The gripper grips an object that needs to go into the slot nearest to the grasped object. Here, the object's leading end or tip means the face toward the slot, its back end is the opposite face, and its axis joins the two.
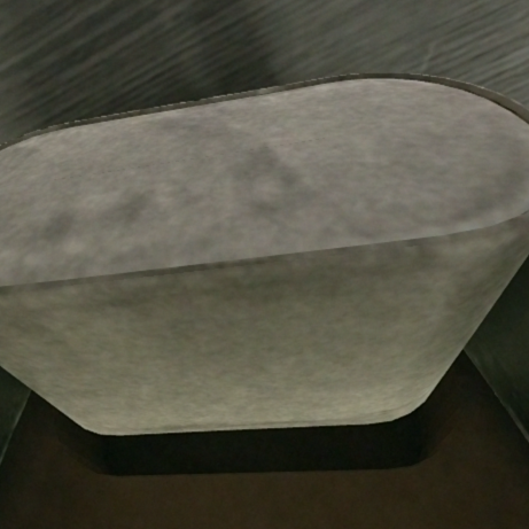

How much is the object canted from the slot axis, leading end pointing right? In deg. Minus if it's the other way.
0

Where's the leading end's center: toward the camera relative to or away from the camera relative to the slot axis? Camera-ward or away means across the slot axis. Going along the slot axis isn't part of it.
Away

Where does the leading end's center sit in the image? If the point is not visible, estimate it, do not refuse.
(230, 333)

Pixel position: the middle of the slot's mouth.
(236, 355)

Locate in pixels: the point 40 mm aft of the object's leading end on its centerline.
(190, 177)

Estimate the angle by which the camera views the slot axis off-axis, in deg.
24°

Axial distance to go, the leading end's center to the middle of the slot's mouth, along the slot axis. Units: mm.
2.5 mm

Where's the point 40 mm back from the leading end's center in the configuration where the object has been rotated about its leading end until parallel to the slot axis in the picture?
(192, 175)

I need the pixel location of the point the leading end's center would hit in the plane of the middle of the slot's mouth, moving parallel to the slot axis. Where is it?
(232, 339)

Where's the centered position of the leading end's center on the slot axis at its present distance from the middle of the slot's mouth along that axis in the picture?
(234, 349)
